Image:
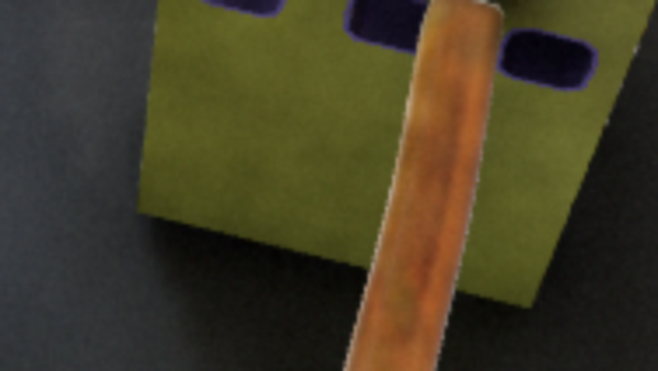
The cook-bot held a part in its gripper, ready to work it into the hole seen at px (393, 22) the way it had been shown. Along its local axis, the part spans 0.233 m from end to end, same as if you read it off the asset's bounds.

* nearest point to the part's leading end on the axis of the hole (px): (389, 38)
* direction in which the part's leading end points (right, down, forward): [0.20, -0.86, 0.46]
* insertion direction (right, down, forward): [0.23, -0.90, 0.37]

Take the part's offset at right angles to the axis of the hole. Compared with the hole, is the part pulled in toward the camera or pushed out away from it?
Pulled in

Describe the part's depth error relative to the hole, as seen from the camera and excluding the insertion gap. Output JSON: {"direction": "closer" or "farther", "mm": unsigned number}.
{"direction": "closer", "mm": 7.4}
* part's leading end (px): (464, 13)
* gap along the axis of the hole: 2.5 mm

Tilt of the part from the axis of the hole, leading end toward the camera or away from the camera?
away
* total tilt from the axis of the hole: 6°
